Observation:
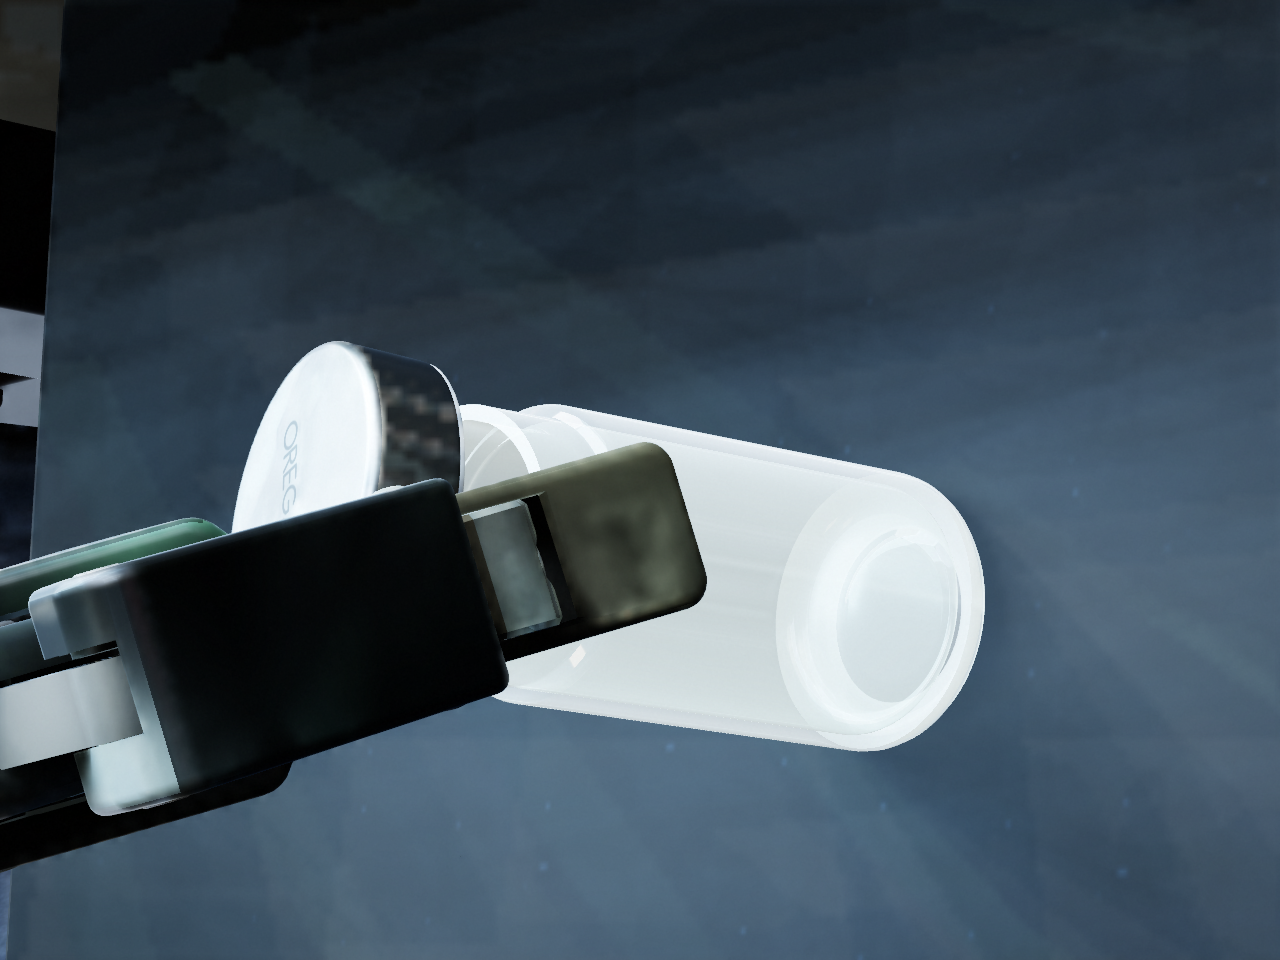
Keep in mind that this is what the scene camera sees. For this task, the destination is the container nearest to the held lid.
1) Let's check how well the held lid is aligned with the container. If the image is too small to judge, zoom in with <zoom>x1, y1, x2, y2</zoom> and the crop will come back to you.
<zoom>210, 230, 850, 870</zoom>
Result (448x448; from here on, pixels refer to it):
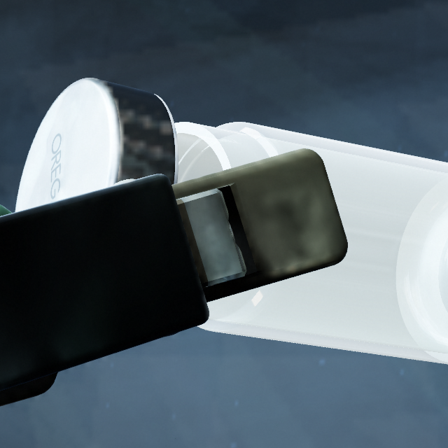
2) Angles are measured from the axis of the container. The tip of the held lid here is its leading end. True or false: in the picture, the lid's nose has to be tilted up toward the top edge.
True
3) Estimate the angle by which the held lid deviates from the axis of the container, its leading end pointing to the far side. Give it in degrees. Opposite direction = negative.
-15
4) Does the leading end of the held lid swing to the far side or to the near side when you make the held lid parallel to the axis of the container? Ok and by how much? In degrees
Far side, 15°
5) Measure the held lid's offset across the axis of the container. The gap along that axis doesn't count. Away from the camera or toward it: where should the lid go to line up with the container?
Away from it
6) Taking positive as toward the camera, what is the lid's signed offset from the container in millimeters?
+17.3 mm
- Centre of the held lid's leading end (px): (125, 205)
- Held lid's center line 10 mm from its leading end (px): (77, 194)
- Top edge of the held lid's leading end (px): (150, 92)
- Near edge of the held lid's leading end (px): (173, 211)
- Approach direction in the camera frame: [0.74, 0.13, 0.66]
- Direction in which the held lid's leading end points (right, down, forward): [0.87, 0.21, 0.45]
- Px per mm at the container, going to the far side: 3.2
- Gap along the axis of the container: 25.7 mm
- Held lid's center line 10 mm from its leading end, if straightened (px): (84, 198)
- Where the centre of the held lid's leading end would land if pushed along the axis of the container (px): (228, 222)
